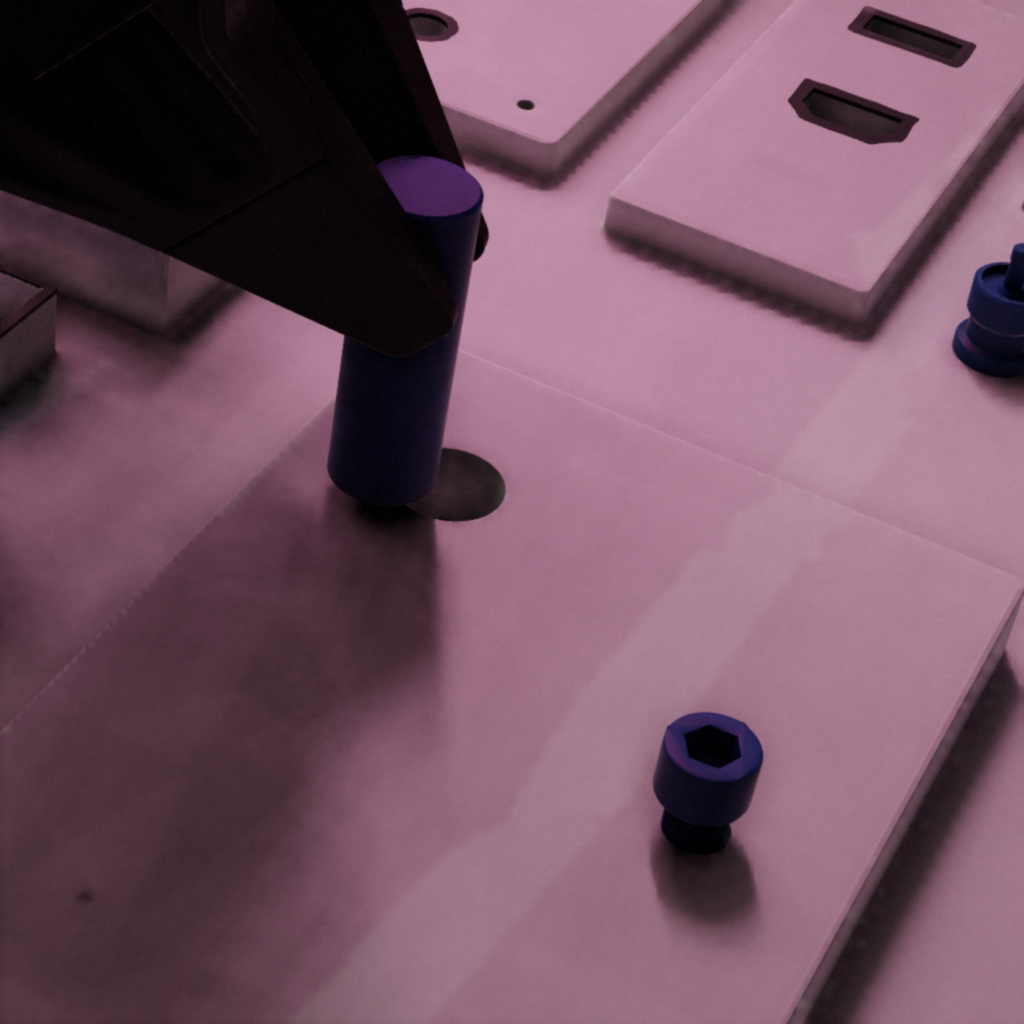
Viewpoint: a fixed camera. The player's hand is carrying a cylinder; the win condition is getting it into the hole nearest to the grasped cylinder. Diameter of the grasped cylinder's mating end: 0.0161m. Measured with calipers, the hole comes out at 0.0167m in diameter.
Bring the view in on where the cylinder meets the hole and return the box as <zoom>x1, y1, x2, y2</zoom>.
<zoom>100, 50, 650, 600</zoom>
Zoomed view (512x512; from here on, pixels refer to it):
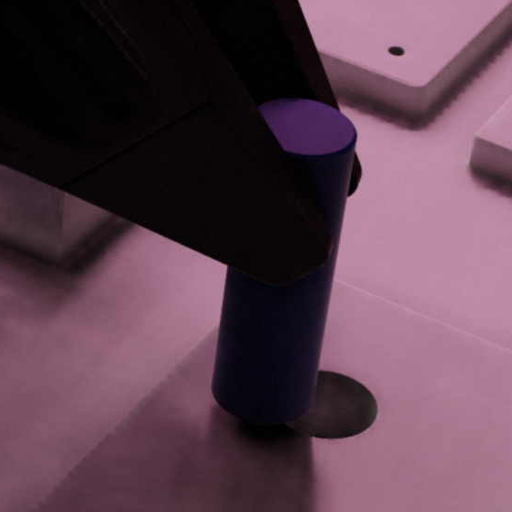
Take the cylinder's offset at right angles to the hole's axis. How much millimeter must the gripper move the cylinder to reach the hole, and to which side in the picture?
10.0 mm to the right
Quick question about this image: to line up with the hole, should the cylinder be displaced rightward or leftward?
It should be displaced rightward.
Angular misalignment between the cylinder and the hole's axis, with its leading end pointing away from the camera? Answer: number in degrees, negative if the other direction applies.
-0.7
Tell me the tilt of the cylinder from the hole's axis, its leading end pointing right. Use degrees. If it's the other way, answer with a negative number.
-1.2
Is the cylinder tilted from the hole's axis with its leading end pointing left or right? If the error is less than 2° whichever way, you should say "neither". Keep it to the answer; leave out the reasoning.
neither
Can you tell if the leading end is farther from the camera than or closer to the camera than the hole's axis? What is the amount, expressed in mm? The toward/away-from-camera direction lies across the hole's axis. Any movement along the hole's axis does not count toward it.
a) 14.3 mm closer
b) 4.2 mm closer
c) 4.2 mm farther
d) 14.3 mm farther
b
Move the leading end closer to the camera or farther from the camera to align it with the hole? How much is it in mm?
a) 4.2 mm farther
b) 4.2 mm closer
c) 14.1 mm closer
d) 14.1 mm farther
a
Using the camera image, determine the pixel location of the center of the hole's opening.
(324, 403)
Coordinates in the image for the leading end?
(262, 394)
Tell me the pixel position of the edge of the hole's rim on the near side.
(320, 437)
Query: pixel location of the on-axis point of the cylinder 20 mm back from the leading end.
(278, 291)
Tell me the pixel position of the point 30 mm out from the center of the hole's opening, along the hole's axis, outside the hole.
(348, 250)
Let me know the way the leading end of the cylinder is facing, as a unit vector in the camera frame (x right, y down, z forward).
[-0.15, 0.77, 0.62]
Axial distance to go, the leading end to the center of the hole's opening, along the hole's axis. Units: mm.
3.6 mm
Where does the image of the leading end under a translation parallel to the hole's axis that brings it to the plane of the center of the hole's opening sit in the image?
(259, 411)
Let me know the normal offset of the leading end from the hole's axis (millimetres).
10.8
